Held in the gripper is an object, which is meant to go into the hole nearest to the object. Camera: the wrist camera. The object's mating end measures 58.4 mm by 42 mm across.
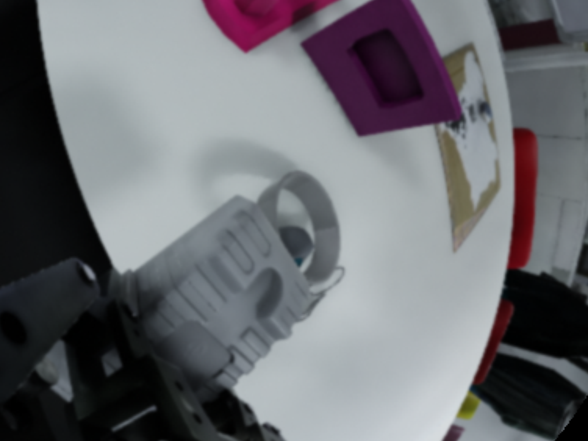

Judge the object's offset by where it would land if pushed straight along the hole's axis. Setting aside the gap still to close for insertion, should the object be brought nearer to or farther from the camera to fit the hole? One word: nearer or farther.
nearer
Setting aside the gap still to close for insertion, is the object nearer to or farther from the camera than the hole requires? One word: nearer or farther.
farther
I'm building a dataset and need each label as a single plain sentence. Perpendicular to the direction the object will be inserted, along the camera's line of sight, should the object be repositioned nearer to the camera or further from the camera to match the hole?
It should be repositioned nearer to the camera.
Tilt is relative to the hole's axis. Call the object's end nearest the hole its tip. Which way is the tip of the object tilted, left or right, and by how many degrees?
Right, 8.1 degrees
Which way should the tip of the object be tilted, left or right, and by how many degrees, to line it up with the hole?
Left, 8.1 degrees
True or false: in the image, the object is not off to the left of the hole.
True
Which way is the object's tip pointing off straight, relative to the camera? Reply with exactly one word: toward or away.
toward
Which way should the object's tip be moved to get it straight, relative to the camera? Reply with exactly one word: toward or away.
away
